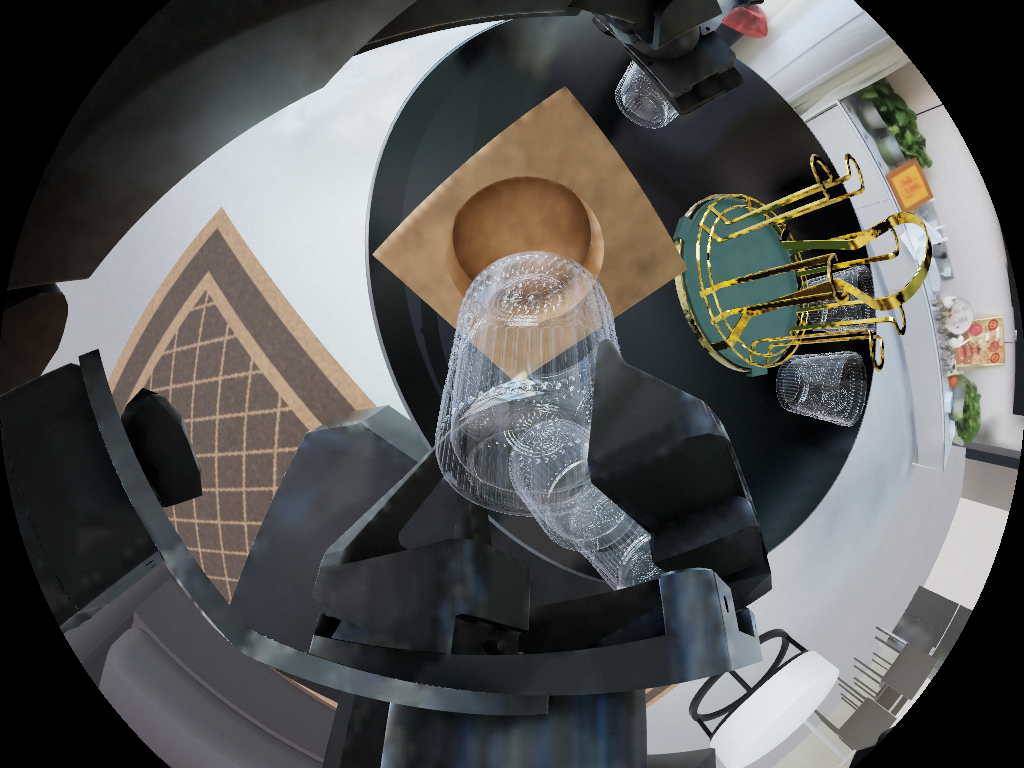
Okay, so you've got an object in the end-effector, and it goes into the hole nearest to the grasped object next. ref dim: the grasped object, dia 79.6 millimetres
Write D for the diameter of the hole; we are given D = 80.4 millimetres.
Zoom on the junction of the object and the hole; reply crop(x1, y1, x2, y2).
crop(300, 110, 770, 580)
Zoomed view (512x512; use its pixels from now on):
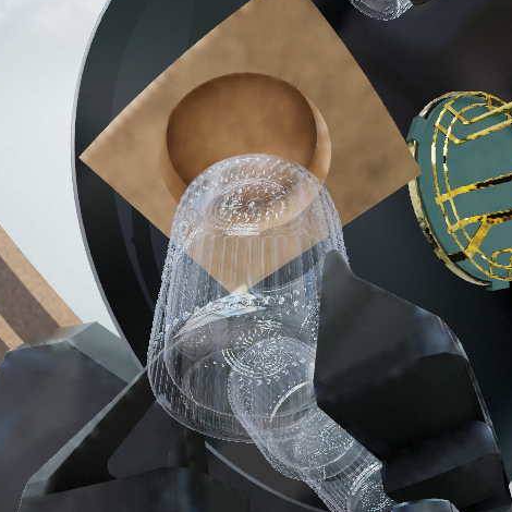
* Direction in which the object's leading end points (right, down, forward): [0.05, -0.65, 0.76]
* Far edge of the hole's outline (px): (259, 230)
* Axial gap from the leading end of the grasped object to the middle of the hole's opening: 7.5 mm

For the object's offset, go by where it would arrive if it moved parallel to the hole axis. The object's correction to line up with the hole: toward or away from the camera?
Toward
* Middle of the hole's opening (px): (246, 158)

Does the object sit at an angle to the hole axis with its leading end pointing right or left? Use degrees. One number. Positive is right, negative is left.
5

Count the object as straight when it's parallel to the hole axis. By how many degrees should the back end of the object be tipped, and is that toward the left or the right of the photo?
5°, toward the right.
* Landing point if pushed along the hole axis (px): (255, 221)
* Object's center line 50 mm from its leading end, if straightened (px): (267, 294)
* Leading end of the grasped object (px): (256, 229)
